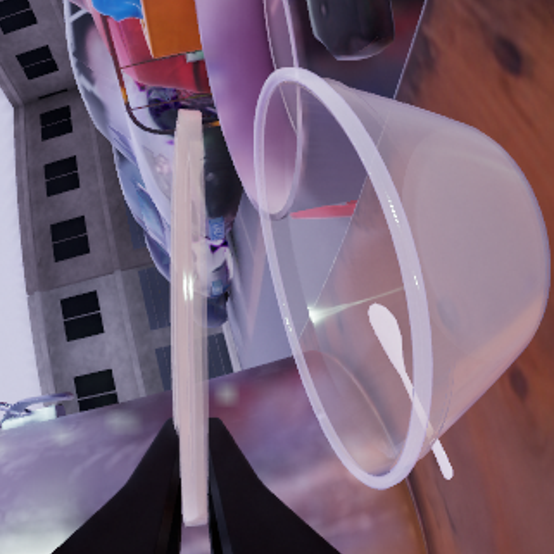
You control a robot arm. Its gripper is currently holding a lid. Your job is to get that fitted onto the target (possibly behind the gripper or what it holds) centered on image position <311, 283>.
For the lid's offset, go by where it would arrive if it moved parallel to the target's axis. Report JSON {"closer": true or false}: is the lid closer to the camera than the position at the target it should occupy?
{"closer": false}

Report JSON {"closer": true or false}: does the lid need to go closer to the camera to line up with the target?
{"closer": true}

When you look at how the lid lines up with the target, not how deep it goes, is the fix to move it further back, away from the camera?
No

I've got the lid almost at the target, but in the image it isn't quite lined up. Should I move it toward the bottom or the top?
top

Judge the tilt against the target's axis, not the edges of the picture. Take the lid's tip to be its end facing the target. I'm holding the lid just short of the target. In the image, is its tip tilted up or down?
Down
